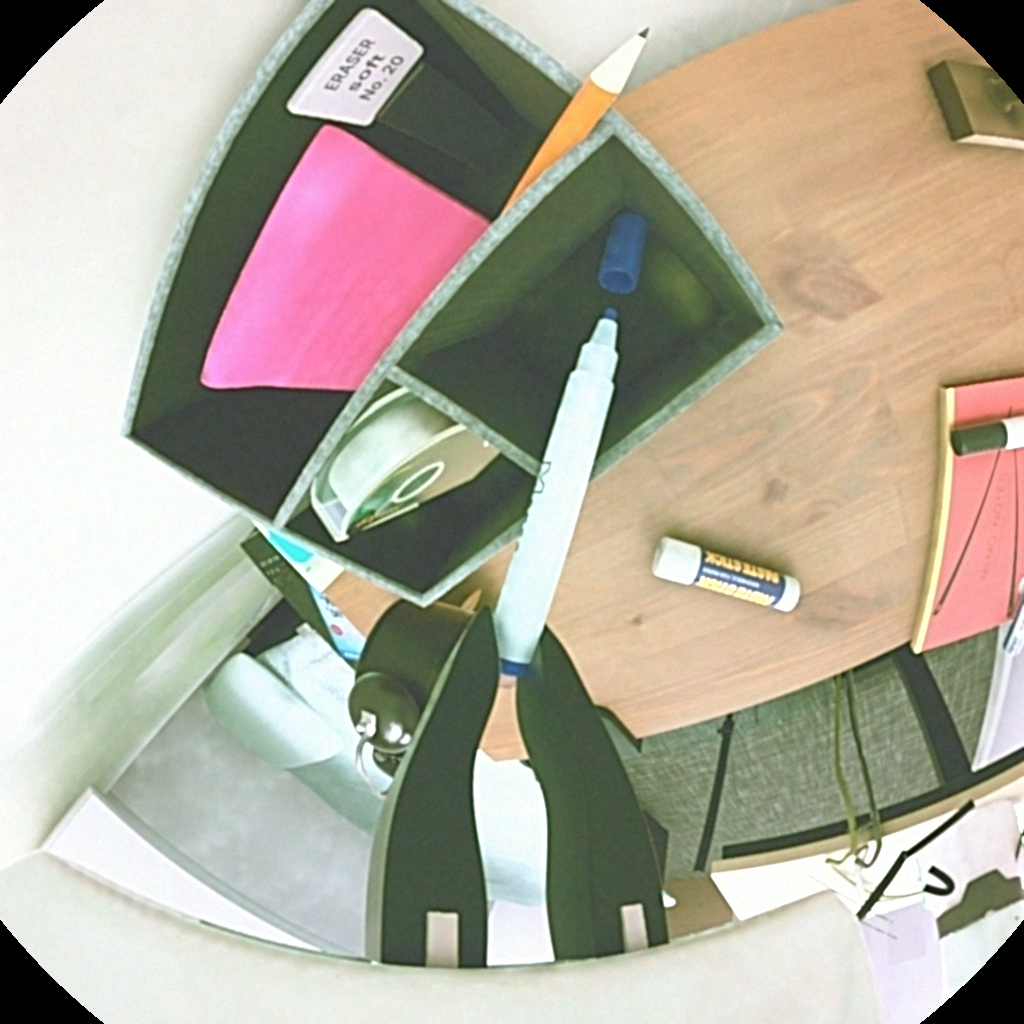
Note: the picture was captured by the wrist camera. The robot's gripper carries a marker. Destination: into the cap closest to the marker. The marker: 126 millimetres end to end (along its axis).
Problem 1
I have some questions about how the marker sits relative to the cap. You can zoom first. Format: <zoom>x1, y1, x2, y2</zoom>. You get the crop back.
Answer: <zoom>540, 230, 710, 400</zoom>
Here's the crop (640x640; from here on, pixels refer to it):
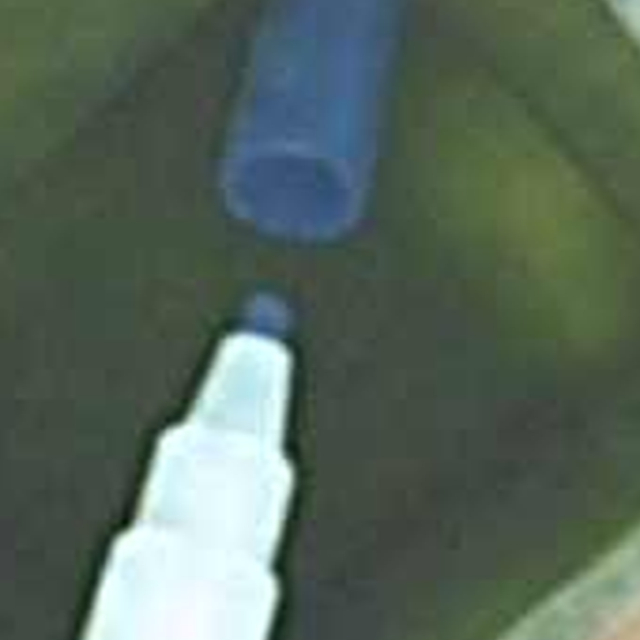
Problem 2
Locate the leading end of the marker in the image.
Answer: (270, 304)
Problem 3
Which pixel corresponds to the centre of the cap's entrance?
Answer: (290, 193)
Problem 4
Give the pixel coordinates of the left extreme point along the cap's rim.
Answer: (231, 178)
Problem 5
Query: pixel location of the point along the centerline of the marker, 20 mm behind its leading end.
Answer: (220, 481)
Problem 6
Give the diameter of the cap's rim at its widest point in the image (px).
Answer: 121 px
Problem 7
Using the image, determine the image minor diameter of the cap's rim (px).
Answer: 74 px
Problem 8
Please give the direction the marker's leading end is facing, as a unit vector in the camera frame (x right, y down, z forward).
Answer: [0.30, -0.95, 0.10]
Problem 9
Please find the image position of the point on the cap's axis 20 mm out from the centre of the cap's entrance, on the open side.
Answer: (254, 344)
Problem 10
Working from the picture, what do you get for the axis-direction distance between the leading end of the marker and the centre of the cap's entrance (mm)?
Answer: 18.7 mm
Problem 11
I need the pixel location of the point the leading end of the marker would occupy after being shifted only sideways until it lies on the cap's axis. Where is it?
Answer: (257, 333)
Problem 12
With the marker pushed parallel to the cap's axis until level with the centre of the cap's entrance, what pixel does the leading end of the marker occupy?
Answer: (303, 162)
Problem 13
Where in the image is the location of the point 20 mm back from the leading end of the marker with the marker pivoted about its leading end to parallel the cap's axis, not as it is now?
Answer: (227, 479)
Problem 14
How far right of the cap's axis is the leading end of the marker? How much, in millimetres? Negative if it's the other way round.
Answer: 0.6
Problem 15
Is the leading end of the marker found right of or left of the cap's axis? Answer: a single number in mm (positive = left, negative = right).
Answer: -0.6
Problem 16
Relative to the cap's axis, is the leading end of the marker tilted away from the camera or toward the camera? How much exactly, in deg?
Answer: Toward, 2 degrees
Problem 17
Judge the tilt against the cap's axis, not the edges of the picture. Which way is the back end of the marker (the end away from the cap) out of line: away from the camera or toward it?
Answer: Away from the camera
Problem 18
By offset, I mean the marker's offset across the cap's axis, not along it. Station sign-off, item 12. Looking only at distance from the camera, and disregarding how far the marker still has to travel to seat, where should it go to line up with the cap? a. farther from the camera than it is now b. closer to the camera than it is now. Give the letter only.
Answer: a
